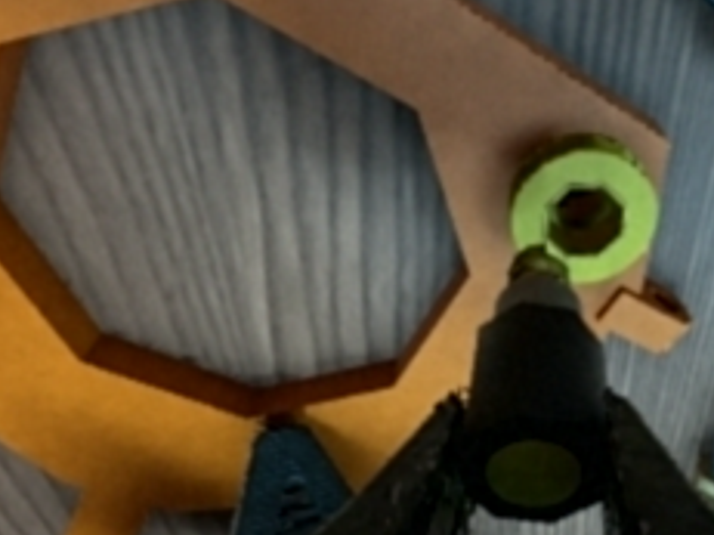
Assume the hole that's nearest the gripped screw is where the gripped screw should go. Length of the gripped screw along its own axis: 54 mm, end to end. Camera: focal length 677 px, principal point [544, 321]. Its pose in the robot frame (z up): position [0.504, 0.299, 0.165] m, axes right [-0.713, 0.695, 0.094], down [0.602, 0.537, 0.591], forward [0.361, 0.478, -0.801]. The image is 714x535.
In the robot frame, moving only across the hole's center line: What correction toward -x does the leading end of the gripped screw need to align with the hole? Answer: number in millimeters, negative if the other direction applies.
+7
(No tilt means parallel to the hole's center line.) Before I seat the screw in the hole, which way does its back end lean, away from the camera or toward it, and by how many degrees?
Toward the camera, by 2 degrees.
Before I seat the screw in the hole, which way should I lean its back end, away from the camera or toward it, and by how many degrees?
Away from the camera, by 2 degrees.
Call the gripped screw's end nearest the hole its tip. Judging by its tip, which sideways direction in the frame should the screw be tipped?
Left
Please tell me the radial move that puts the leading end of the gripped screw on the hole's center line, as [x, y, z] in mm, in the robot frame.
[-6.6, 11.2, 0.0]
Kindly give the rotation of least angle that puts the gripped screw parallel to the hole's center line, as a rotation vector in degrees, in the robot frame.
[-5, -4, 0]
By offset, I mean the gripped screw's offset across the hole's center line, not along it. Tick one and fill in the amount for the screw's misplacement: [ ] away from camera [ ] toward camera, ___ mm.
Toward camera, 6 mm
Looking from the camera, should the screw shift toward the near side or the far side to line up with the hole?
Far side
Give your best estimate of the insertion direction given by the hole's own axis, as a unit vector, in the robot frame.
[0.00, 0.00, -1.00]
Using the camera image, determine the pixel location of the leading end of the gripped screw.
[539, 267]
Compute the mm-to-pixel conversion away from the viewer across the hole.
3.8
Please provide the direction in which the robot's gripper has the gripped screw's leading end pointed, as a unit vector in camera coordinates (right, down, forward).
[0.01, -0.58, 0.81]
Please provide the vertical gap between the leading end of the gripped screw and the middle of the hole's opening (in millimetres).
24 mm
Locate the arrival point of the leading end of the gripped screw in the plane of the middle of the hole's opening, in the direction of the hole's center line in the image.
[530, 211]
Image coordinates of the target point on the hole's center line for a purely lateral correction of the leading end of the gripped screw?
[601, 278]
